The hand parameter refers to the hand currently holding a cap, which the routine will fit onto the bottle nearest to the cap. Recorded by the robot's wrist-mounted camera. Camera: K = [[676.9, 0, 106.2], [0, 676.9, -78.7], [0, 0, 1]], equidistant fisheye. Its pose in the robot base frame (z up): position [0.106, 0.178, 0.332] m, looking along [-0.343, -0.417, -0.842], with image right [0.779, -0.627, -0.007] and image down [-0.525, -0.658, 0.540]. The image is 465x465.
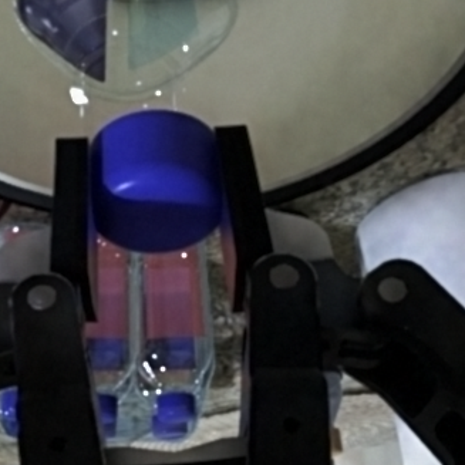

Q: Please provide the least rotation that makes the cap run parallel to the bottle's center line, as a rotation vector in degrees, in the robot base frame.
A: [5, -3, 0]
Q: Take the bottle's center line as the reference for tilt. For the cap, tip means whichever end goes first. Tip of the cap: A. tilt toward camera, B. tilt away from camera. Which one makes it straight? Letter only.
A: A
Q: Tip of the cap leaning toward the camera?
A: No
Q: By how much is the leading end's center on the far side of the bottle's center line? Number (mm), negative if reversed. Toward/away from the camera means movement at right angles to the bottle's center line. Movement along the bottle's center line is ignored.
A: -8
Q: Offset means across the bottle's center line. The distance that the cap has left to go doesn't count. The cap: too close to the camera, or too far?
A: Too close
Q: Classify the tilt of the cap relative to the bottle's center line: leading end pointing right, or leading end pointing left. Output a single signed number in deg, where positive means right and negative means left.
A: 0
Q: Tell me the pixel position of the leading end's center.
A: (154, 156)
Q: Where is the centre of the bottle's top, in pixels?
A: (129, 124)
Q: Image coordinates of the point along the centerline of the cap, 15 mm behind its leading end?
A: (157, 204)
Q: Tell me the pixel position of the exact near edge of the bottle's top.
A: (127, 91)
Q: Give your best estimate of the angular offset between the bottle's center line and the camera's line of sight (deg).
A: 50°
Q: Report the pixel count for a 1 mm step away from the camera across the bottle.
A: 2.4
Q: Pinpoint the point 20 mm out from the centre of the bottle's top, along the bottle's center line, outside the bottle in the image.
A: (130, 186)
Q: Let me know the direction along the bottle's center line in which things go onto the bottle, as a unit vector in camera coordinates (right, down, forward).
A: [0.01, -0.54, 0.84]
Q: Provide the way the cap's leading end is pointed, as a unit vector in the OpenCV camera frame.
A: [0.02, -0.46, 0.89]
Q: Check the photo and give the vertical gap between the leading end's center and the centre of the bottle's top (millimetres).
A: 17 mm
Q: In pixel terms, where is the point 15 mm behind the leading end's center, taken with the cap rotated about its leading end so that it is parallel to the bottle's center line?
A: (157, 208)
